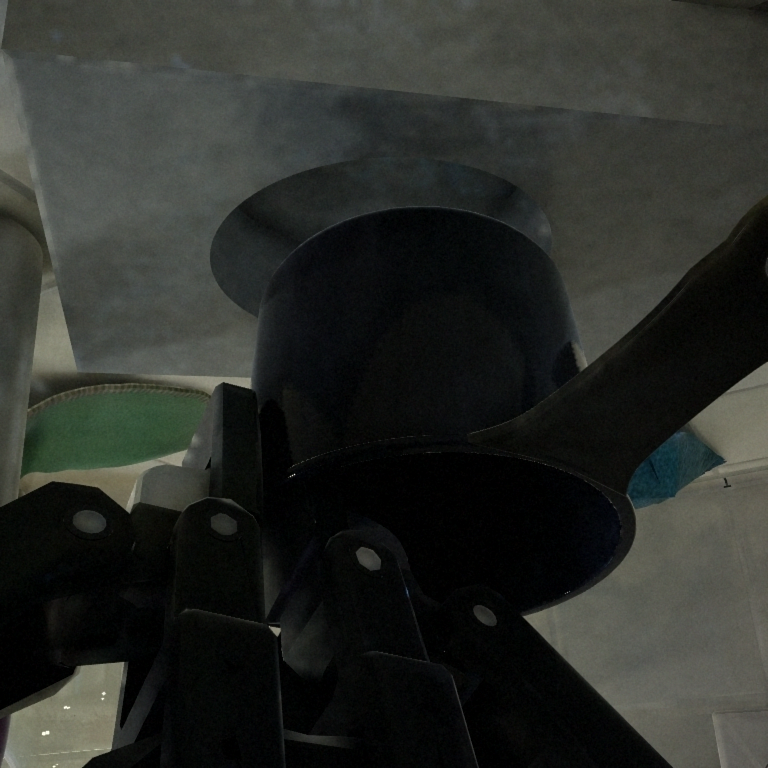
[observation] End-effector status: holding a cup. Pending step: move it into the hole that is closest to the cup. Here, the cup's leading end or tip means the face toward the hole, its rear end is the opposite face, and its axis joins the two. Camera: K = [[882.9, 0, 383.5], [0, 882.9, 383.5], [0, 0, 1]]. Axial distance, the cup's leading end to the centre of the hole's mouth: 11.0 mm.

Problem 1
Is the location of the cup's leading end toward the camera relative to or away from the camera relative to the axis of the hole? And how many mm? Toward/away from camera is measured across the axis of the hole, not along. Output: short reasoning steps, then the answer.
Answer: Leading end at (412, 314), hole at (381, 264)
Gap along the axis ≈ 11.0 mm
Pushed straight in, it lands at (409, 273)
Its miss has a component of 10.9 px away from the camera
Scale that way ≈ 2.2 px/mm
Offset = 10.9 / 2.2 = 5.0 mm
Answer: Away, 5.0 mm

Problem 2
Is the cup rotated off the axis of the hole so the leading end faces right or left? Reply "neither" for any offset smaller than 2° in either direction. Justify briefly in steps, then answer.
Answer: Leading end at (412, 314)
50 mm back along its center line: (426, 504)
If it were straight, that would be at (430, 525)
The difference has a component of 3.1 px left
At about 4.93 px/mm, that's 3.1 / 4.93 = 0.6 mm
Its rear end leans asin(0.6 / 50) = 1° that way, so its leading end points right
Answer: neither

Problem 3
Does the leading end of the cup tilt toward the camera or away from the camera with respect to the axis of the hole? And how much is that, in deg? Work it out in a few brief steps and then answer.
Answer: If it were straight, the cup would be seen about 62° from end-on
It's seen about 48° from end-on
Its rear end leans 62 - 48 = 14° toward the camera, so its leading end points away from the camera
Answer: Away, 14°
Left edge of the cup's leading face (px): (266, 323)
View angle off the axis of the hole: 59°
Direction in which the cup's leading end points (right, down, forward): [-0.03, -0.80, 0.60]
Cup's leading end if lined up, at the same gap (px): (384, 306)
